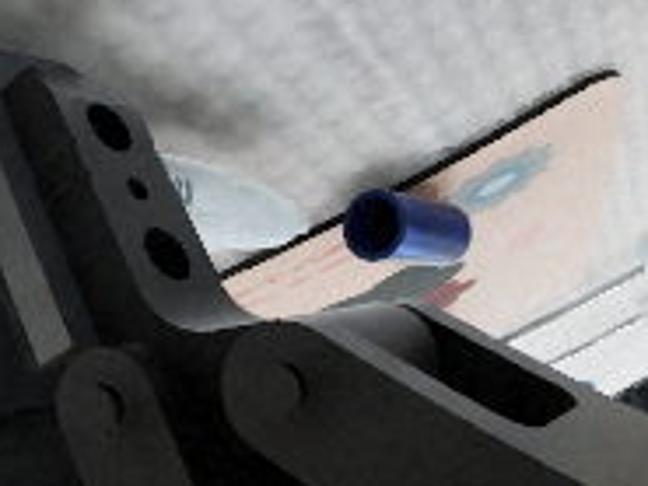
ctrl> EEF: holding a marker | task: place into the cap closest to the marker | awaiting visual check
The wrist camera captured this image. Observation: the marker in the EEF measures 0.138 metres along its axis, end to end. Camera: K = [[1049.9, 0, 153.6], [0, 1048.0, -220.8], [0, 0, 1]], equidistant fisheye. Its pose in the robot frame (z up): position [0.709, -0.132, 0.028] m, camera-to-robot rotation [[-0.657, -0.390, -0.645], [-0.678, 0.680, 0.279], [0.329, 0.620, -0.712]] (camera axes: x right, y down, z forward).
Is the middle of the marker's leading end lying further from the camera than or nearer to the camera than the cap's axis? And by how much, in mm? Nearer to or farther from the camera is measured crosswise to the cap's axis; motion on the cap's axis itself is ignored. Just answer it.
Nearer, 6 mm
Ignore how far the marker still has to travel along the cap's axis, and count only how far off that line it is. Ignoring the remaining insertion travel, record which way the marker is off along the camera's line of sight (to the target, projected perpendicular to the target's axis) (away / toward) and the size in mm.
Toward, 6 mm
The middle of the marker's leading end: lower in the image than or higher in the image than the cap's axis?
Lower
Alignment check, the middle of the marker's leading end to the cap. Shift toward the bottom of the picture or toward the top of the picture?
Up
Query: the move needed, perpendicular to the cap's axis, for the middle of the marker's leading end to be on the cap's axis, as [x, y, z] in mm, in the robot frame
[-0.1, 3.0, -5.1]
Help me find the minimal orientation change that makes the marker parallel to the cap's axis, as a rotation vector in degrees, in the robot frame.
[0, 0, 0]
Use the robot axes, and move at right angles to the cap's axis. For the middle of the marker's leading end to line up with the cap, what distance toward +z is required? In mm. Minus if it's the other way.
-5
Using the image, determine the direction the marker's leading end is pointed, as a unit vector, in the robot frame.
[-1.00, 0.01, 0.02]
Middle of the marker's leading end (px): x=303, y=225
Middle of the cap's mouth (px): x=373, y=225
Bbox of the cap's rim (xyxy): [348, 196, 399, 253]
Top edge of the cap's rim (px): x=378, y=196
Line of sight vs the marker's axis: 34 deg
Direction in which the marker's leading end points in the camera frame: [0.66, 0.41, 0.63]
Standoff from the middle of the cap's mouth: 32 mm
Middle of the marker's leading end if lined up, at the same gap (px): x=278, y=210
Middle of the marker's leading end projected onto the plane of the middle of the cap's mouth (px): x=396, y=238
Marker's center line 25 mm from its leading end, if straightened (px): x=210, y=210
